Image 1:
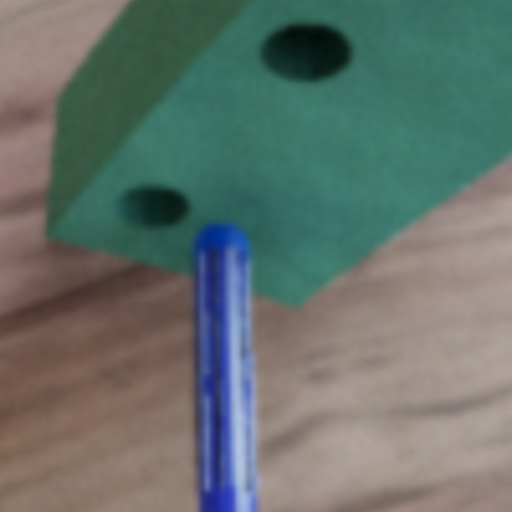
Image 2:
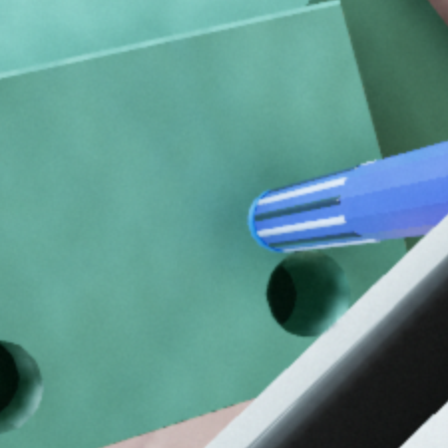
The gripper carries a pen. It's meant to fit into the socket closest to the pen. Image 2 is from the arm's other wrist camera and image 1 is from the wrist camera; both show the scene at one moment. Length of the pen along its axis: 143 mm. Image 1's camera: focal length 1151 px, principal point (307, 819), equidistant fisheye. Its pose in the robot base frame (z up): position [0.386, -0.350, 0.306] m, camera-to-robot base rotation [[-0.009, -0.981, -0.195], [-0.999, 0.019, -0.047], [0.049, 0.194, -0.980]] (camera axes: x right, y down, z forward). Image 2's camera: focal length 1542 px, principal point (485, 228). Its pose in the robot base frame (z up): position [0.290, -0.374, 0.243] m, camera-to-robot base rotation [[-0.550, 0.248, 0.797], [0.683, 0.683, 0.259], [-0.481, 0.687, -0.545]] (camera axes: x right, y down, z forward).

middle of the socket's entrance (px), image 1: (151, 207)
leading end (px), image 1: (219, 234)
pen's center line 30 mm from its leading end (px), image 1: (225, 444)
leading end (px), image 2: (276, 220)
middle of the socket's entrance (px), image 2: (308, 293)
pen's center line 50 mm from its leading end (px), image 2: (427, 191)
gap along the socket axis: 2.6 mm
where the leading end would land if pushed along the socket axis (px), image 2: (270, 222)
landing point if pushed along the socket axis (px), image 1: (220, 218)
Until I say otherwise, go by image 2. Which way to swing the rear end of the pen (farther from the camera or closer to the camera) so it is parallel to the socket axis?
farther
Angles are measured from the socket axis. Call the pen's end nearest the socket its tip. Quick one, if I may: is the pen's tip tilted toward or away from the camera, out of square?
Away
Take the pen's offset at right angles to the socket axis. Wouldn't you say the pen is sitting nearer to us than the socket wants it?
Yes
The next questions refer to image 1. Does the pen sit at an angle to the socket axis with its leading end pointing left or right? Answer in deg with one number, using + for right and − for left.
-1
